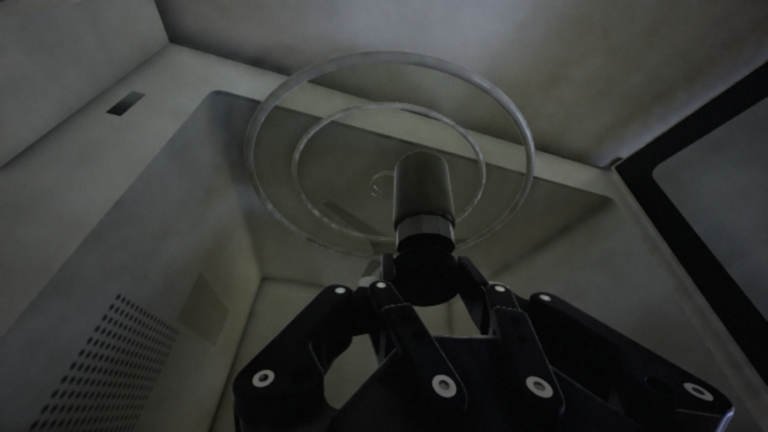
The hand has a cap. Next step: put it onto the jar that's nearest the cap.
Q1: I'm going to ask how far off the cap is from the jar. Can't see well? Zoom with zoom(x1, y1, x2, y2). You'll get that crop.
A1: zoom(370, 210, 480, 320)
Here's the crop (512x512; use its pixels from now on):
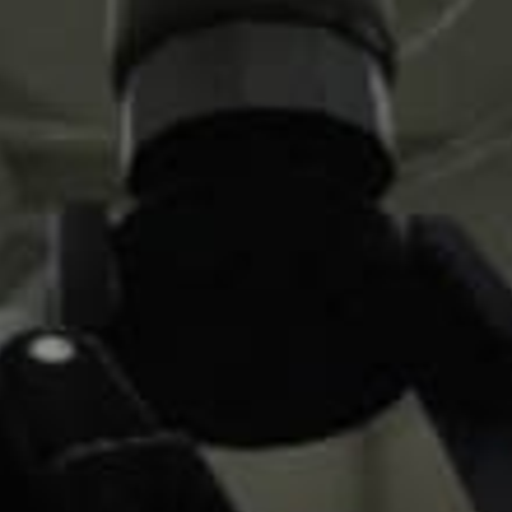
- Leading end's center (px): x=247, y=263
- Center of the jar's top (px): x=258, y=178
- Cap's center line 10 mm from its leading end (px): x=255, y=324
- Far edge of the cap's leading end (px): x=255, y=350
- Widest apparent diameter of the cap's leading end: 308 px
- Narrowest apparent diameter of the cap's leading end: 188 px
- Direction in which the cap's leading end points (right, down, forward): [0.01, -0.66, 0.75]
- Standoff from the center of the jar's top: 8 mm
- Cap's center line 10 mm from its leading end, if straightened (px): x=251, y=331
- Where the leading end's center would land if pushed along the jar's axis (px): x=245, y=213
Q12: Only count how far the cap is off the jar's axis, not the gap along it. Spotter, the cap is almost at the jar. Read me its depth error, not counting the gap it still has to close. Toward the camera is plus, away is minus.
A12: -10 mm
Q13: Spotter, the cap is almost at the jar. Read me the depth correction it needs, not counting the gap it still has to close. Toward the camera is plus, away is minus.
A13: +10 mm
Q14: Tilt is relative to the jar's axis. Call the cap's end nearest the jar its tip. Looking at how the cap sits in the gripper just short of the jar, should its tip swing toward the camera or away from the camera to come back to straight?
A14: Its tip should swing 11° toward the camera.
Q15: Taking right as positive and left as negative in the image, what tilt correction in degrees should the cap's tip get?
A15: 3°
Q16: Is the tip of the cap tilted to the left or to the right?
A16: The tip is tilted to the left.
